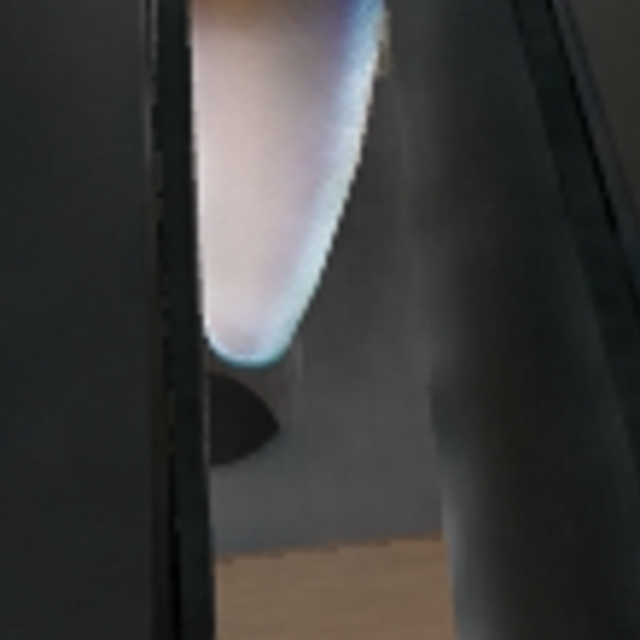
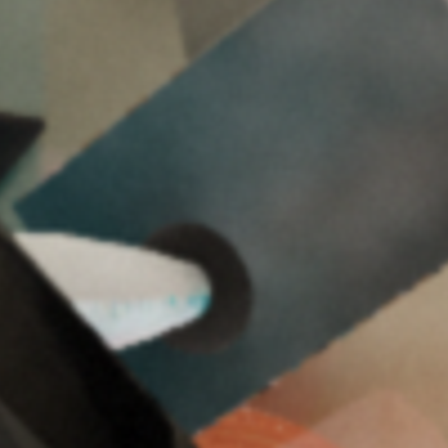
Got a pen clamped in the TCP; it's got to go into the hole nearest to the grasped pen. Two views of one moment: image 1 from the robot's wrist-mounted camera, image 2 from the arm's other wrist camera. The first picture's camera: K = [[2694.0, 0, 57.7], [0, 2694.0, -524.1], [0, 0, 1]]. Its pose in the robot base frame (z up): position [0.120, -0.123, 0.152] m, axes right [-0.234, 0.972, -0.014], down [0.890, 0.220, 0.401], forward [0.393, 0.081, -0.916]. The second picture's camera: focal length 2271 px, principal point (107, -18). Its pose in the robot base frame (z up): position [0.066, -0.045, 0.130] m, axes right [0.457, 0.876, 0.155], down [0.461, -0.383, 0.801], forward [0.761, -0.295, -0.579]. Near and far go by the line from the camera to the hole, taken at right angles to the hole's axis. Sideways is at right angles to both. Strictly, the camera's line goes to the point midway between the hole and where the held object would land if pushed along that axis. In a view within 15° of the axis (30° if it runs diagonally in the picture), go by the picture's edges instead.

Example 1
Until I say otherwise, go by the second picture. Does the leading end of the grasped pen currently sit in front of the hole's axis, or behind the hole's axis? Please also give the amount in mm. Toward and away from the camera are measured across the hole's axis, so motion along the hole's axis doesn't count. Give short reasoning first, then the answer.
The second picture: leading end at (192, 290), hole at (191, 288)
The first picture: leading end at (248, 337), hole at (197, 359)
Let g be the gap along the axis, d the offset away from the second picture's camera, and s the offset downward in the second picture
s ≈ 0.1 mm
In the second picture it looks 0.0 mm out along the axis: 0.52 g + 0.85 d = 0.0
In the first picture it looks 2.3 mm across the axis (right is positive): -1.0 d + 0.04 s = 2.3
Solving: g = 3.8 mm, d = -2.3 mm
Answer: in front, 2.3 mm
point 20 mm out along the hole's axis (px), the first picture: (199, 218)
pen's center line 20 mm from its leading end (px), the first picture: (265, 83)
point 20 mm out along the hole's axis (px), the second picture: (53, 366)
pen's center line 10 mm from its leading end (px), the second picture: (112, 295)
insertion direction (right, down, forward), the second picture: [0.49, -0.14, 0.86]
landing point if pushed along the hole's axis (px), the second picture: (216, 277)
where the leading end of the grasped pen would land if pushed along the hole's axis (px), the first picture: (246, 361)
